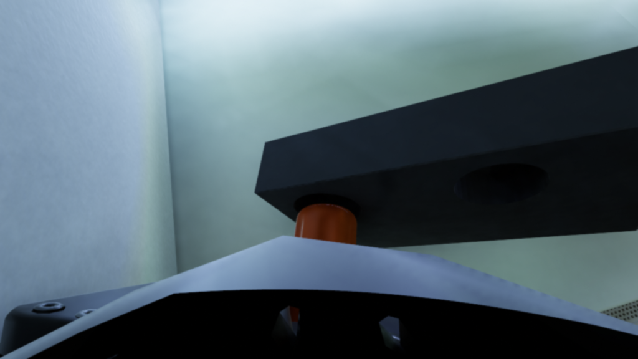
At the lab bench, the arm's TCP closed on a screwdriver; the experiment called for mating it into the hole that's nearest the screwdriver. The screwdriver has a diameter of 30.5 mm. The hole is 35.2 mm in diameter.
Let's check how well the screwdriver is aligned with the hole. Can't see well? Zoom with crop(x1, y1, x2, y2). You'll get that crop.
crop(260, 150, 390, 280)
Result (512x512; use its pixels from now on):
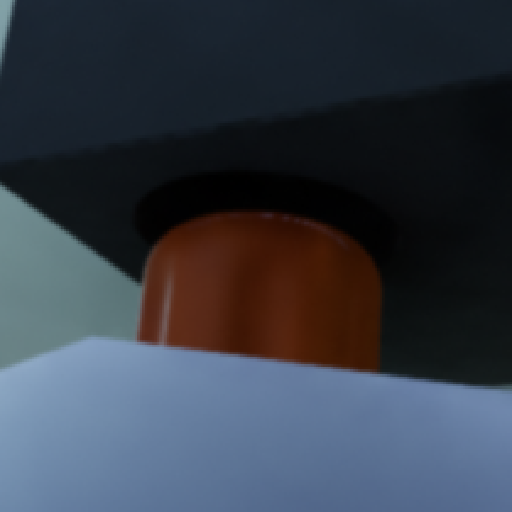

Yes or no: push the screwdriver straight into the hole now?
Yes. It's lined up and straight, so push it straight in.
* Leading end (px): (265, 249)
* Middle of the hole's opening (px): (266, 232)
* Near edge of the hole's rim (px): (271, 172)
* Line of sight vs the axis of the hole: 66°
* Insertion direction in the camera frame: [0.10, -0.87, 0.48]
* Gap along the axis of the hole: 2.2 mm
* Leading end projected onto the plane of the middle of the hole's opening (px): (266, 234)
